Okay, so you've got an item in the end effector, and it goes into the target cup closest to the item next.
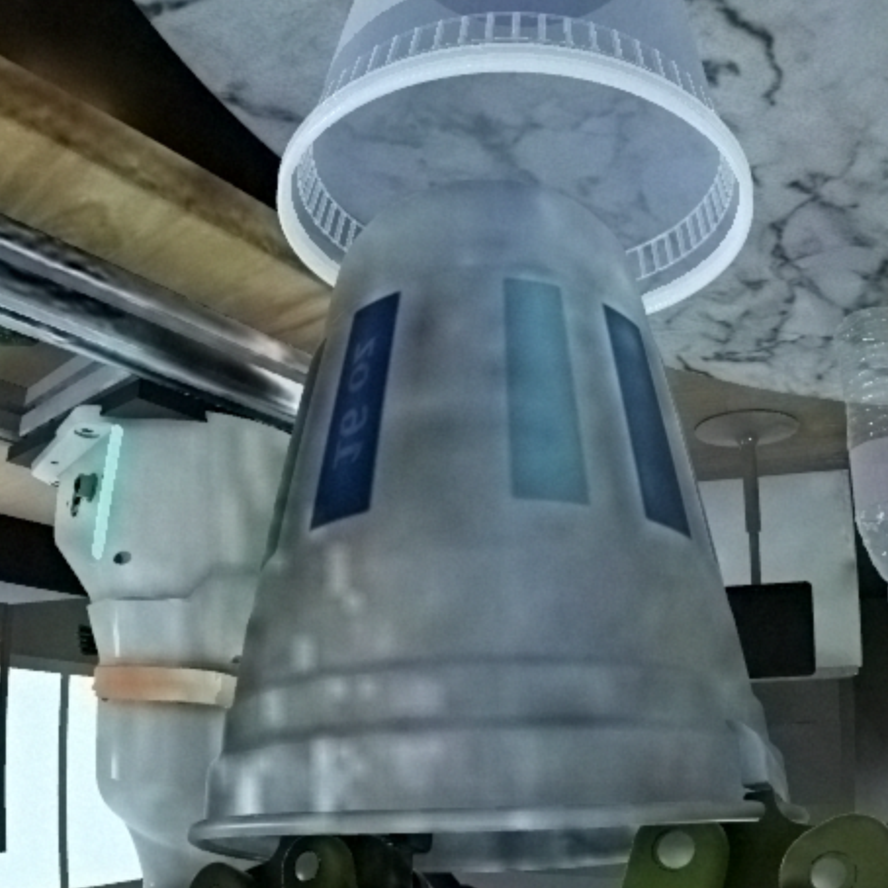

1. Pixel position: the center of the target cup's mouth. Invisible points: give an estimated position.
(514, 231)
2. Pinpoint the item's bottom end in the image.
(487, 286)
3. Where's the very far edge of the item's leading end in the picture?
(487, 374)
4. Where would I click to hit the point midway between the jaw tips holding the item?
(525, 613)
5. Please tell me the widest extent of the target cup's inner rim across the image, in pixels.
455 px
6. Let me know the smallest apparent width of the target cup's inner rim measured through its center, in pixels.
259 px
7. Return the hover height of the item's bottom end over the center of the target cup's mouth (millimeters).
16.1 mm
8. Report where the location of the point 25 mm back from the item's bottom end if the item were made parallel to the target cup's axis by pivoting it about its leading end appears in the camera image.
(483, 383)
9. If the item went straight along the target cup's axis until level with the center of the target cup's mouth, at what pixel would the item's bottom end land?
(489, 230)
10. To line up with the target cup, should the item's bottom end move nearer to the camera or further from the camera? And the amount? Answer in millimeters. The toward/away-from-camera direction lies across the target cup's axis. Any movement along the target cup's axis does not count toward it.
Further, 0.3 mm
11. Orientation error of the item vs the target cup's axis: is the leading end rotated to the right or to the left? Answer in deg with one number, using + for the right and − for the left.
-2.0
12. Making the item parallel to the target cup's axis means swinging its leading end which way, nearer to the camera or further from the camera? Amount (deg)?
Nearer, 16.1°
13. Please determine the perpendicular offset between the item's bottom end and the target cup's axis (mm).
6.0 mm
